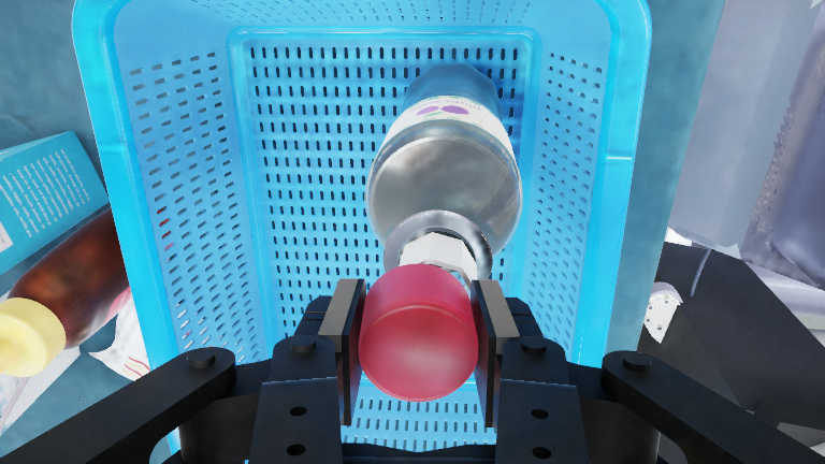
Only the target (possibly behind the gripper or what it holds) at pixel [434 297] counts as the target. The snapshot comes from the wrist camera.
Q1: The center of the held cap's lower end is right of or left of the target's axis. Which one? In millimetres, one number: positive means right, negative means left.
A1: -4.1

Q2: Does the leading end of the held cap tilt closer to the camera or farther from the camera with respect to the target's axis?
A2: Farther

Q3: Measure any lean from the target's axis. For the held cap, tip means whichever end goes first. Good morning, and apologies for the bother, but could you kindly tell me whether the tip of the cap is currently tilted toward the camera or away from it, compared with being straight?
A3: Away

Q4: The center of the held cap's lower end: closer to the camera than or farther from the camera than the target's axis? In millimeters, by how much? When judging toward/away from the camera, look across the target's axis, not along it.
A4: Farther, 2.7 mm

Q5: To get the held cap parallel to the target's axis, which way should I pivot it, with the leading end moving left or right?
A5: Right

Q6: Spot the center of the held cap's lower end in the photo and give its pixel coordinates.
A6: (417, 312)

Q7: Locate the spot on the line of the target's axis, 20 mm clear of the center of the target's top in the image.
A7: (430, 338)

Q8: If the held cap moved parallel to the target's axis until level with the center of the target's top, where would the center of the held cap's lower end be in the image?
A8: (418, 303)
